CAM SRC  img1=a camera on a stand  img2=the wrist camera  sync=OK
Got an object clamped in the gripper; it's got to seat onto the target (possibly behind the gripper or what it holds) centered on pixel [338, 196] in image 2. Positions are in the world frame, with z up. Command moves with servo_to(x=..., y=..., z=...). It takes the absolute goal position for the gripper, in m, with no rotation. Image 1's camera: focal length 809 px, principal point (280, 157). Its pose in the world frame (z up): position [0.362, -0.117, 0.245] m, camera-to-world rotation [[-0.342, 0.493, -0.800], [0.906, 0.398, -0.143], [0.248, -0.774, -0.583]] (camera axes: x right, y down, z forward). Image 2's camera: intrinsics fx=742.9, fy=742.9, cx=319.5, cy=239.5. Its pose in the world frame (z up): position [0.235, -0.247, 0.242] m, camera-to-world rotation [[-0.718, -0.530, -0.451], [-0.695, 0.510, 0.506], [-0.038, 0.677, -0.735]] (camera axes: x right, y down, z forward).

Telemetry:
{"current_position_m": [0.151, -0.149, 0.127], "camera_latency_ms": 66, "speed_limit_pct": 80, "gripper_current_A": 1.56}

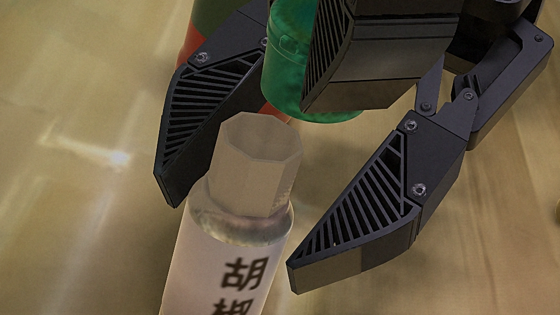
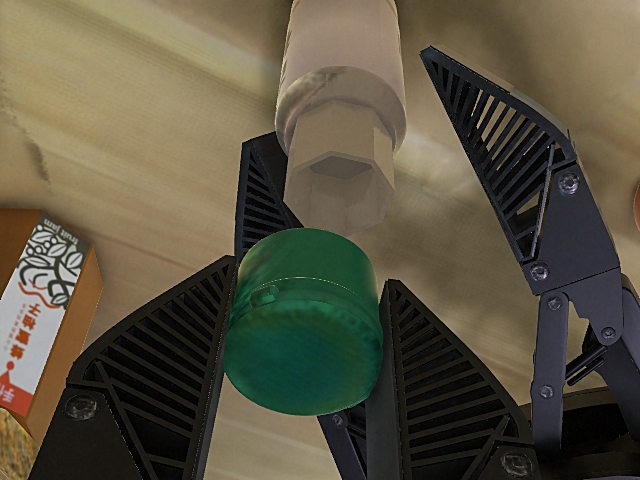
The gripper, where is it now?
[0.151, -0.149, 0.127]
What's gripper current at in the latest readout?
1.56 A
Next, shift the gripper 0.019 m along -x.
servo_to(x=0.132, y=-0.149, z=0.127)
